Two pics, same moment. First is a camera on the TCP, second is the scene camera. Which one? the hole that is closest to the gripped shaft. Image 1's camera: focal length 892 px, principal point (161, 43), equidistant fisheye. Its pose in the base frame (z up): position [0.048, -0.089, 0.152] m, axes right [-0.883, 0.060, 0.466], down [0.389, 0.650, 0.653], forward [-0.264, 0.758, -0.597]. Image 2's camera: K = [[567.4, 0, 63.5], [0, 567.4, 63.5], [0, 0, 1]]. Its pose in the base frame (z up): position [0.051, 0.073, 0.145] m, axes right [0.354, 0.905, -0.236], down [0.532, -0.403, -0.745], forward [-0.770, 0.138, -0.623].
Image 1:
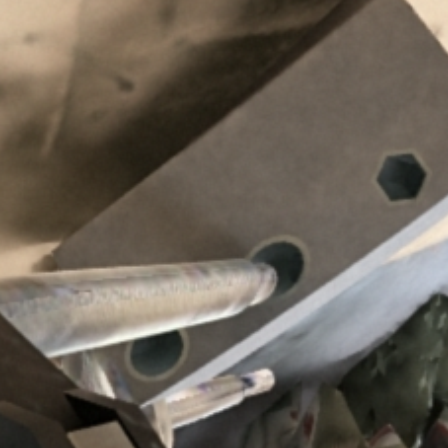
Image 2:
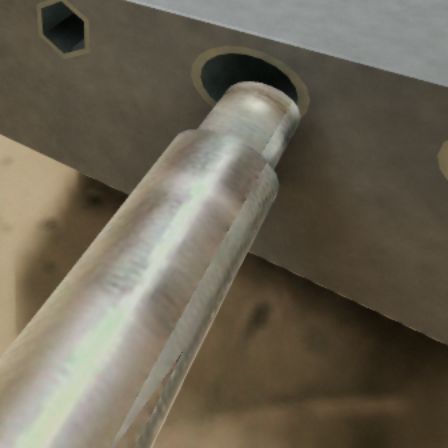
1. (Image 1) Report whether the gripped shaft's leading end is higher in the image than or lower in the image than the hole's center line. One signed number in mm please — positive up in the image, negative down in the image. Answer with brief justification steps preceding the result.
Leading end at (255, 284), hole at (273, 270)
Gap along the axis ≈ 5.0 mm
Pushed straight in, it lands at (262, 282)
Its miss has a component of 10.2 px down in the image
Scale that way ≈ 3.93 px/mm
Offset = 10.2 / 3.93 = 2.6 mm
Final answer: -2.6
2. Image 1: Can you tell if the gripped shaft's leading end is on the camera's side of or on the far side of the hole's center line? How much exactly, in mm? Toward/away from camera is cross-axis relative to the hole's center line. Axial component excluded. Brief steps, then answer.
Image 1: leading end at (255, 284), hole at (273, 270)
Image 2: leading end at (262, 106), hole at (246, 86)
Let g be the gap along the axis, d the offset away from image 1's camera, and s the offset downward in image 1
s ≈ 2.6 mm
In image 1 it looks 5.1 mm out along the axis: 0.33 g + 0.94 d - 0.02 s = 5.1
In image 2 it looks 1.1 mm out along the axis: 0.61 g + 0.02 d - 0.79 s = 1.1
Solving: g = 5.0 mm, d = 3.7 mm
Final answer: Far side, 3.7 mm
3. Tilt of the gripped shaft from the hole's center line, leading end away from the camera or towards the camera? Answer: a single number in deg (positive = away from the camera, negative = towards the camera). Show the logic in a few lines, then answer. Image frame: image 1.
Leading end at (255, 284)
50 mm back along its center line: (163, 299)
If it were straight, that would be at (167, 300)
The difference has a component of 3.6 px away from the camera
At about 4.58 px/mm, that's 3.6 / 4.58 = 0.8 mm
Its back end leans asin(0.8 / 50) = 1° that way, so its leading end points towards the camera
Final answer: -1
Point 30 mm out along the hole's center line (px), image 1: (229, 277)
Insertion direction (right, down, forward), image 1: [0.44, 0.18, 0.88]
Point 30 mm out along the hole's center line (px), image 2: (165, 193)
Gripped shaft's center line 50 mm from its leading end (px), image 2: (96, 358)
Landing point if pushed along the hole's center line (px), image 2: (272, 90)
